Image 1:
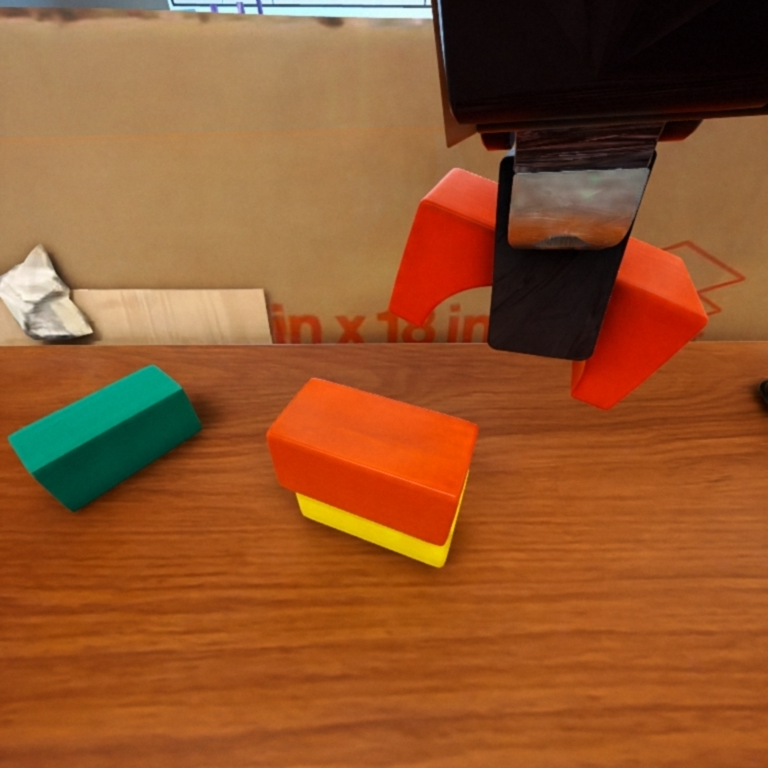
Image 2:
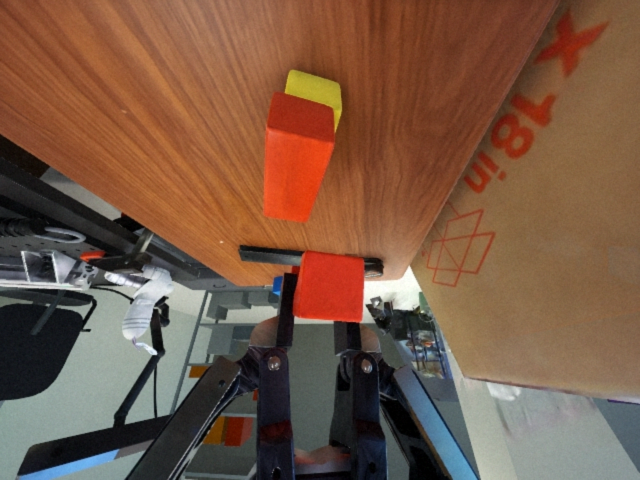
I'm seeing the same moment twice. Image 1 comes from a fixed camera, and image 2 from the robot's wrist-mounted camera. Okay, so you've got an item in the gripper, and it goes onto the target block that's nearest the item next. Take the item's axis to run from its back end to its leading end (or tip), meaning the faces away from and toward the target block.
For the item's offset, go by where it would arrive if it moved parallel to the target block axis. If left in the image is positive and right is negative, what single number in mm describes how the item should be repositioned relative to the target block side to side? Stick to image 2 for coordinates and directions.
+18 mm
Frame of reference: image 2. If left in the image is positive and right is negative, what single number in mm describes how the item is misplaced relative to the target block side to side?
-18 mm
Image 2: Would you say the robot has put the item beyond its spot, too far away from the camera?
Yes
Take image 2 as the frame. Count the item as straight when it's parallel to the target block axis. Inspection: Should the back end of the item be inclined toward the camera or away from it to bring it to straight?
The back end should be inclined 14° toward the camera.
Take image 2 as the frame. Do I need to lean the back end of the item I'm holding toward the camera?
Yes.
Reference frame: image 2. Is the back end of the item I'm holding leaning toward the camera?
No.
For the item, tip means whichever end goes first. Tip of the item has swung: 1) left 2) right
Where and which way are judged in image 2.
2
